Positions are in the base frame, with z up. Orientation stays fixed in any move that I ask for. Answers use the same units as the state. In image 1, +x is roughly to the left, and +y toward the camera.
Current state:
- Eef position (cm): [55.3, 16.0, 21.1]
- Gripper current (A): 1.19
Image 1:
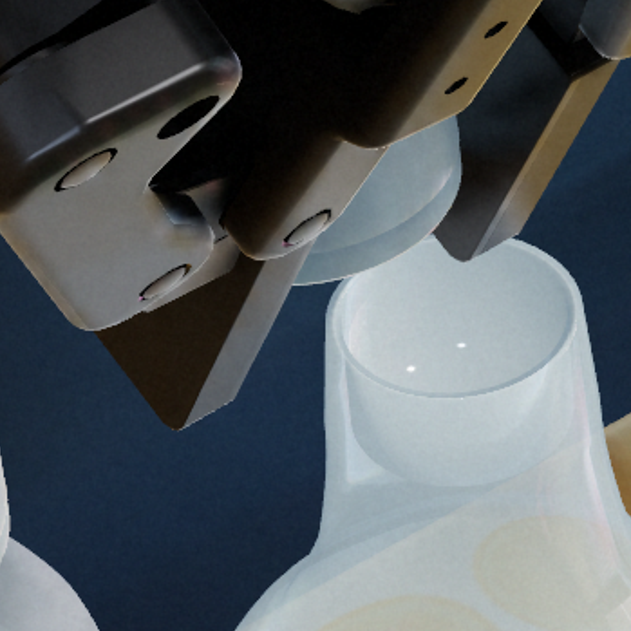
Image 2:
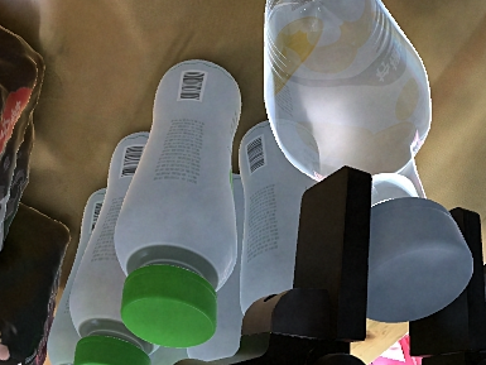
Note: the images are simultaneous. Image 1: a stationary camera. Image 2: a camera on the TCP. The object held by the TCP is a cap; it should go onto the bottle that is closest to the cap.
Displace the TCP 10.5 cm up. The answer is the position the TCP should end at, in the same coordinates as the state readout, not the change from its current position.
[55.3, 16.0, 31.6]
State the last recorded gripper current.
1.19 A
